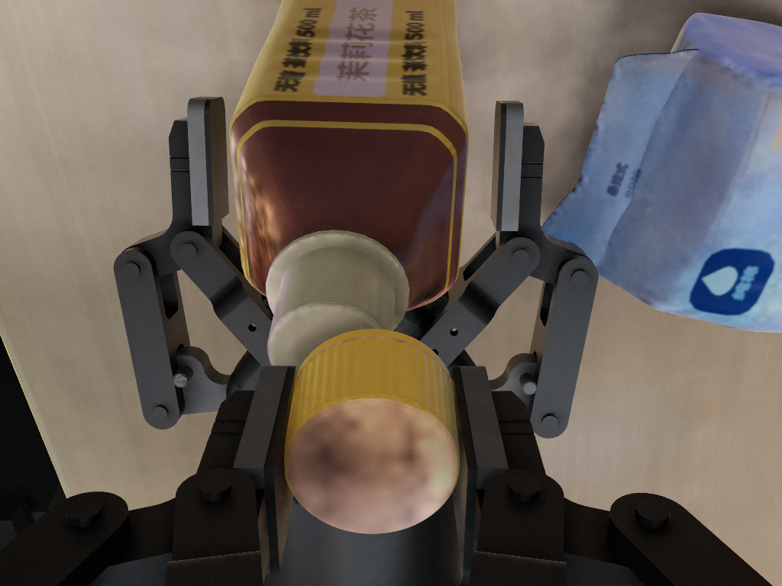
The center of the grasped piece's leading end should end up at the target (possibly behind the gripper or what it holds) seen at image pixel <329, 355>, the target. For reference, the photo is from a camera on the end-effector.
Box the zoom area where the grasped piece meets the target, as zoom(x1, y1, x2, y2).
zoom(200, 186, 600, 586)
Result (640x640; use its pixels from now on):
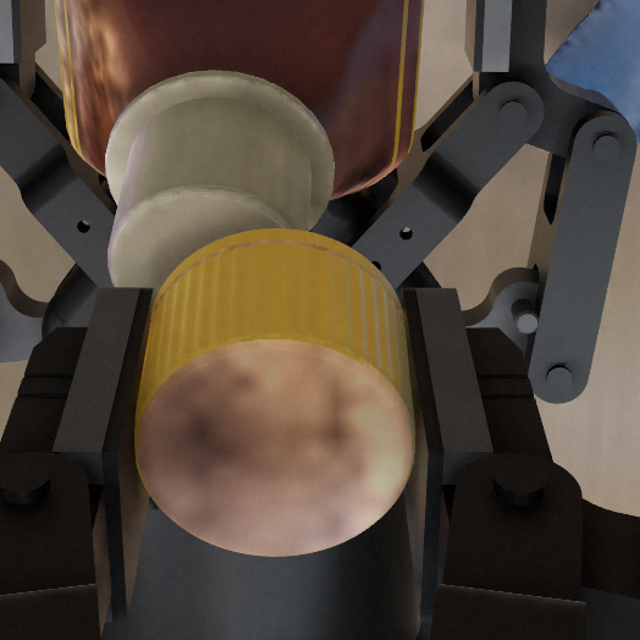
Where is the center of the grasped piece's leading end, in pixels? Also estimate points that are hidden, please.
(277, 338)
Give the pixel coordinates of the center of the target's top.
(206, 270)
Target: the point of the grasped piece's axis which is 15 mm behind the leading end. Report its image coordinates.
(275, 414)
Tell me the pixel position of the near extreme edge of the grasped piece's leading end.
(290, 227)
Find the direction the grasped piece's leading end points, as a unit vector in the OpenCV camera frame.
[0.00, -0.47, 0.88]
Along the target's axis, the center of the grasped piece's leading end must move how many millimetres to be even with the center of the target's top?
8.0 mm
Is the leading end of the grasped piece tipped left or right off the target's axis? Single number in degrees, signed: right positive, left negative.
-1
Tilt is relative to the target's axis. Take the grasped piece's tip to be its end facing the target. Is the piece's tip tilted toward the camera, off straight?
No.
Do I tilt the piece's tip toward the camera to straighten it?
Yes.
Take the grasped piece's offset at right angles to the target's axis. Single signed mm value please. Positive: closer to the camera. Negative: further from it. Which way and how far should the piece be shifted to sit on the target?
3.2
